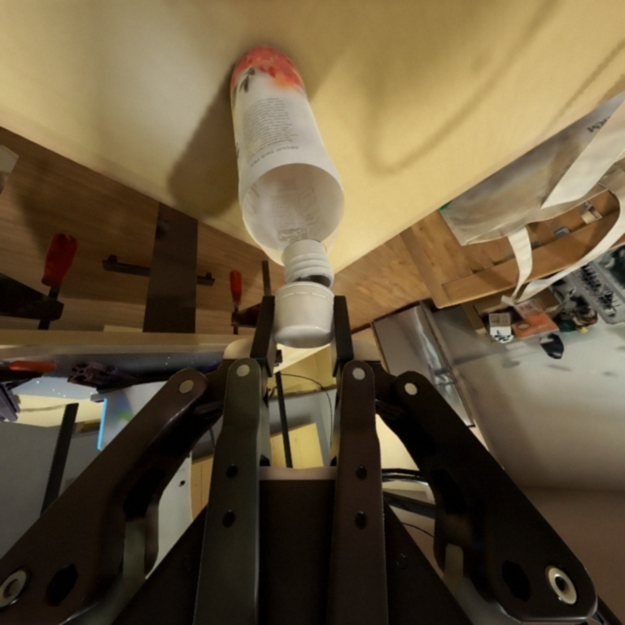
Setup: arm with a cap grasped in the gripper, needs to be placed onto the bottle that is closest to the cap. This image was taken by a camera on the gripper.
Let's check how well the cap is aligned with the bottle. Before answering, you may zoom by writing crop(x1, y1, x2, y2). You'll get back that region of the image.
crop(230, 260, 360, 390)
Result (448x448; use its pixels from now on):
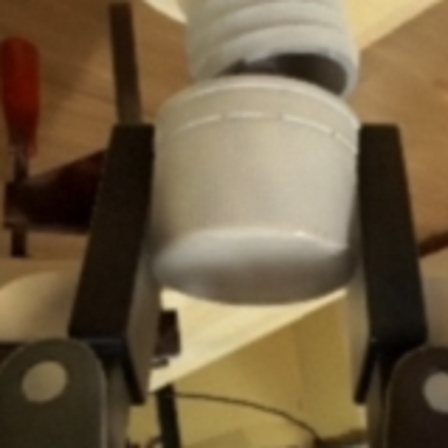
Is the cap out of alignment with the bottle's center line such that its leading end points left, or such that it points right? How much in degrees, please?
11 degrees right
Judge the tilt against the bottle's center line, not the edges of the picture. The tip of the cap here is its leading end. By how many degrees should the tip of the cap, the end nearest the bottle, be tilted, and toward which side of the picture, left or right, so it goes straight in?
11° to the left
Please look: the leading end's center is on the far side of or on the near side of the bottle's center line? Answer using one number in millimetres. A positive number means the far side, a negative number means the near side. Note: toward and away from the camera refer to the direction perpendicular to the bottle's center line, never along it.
2.4
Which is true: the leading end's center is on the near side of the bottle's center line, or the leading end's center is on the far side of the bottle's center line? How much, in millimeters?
2.4 mm to the far side
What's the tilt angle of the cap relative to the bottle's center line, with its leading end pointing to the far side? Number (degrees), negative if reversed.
6
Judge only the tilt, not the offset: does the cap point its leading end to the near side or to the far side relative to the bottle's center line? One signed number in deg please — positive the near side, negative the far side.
-6
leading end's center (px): [257, 136]
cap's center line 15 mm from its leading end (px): [255, 221]
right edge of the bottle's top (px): [358, 75]
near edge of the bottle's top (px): [272, 48]
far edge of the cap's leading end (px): [268, 184]
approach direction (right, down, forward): [-0.20, -0.90, 0.39]
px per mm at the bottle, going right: 6.4
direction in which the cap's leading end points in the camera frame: [0.01, -0.88, 0.48]
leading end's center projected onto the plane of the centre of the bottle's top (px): [251, 106]
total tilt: 13 degrees
